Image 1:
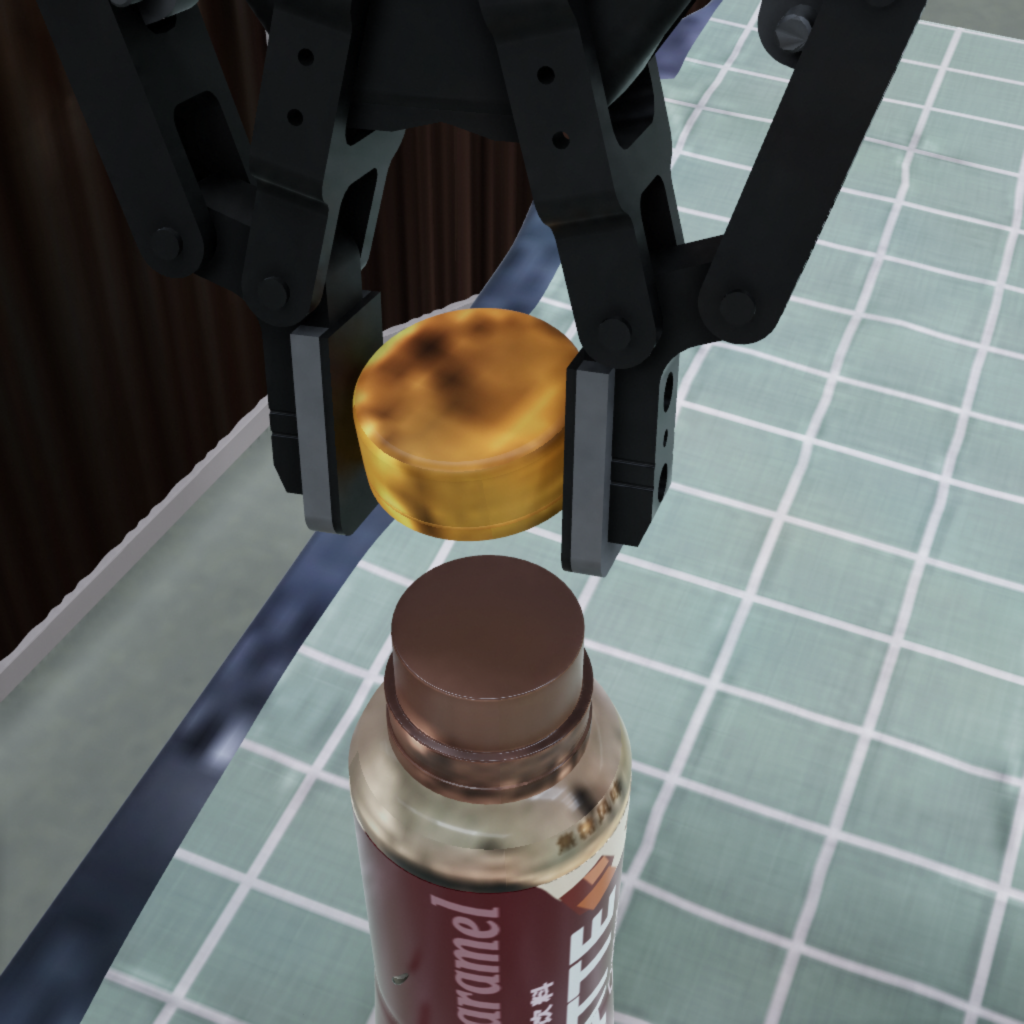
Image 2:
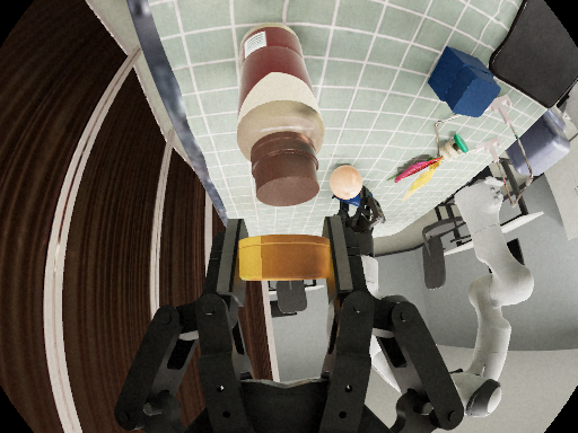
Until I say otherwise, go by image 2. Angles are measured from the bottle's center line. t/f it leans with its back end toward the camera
false
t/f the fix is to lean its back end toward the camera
true
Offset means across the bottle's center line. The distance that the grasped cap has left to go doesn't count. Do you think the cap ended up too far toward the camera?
Yes
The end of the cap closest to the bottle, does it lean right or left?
It leans right.
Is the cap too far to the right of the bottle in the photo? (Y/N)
N
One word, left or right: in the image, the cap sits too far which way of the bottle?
left
